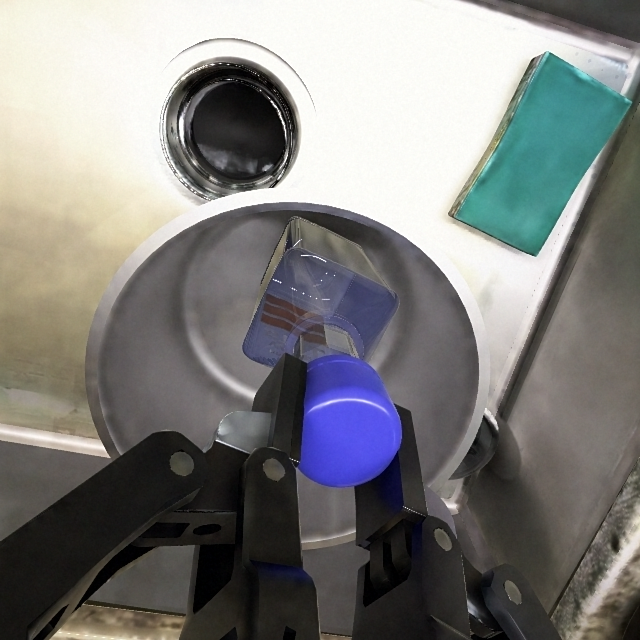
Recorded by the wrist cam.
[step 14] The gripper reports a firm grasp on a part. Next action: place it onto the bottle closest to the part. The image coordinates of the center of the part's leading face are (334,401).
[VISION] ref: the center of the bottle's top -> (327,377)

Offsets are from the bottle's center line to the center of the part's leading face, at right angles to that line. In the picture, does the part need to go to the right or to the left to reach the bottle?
It needs to go to the left.

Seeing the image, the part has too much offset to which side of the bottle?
The right

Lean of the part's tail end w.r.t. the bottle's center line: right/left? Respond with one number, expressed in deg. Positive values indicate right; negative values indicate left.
4

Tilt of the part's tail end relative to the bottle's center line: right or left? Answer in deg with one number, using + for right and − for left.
4

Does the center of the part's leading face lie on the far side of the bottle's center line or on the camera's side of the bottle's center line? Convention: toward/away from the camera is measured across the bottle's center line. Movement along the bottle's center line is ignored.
camera's side

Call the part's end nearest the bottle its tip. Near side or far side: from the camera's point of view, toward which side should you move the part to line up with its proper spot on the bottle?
Far side
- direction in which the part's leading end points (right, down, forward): [-0.11, -0.32, 0.94]
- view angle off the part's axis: 31 deg
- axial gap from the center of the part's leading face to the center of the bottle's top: 22.9 mm
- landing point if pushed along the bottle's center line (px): (329,369)
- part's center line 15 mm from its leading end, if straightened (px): (339,429)
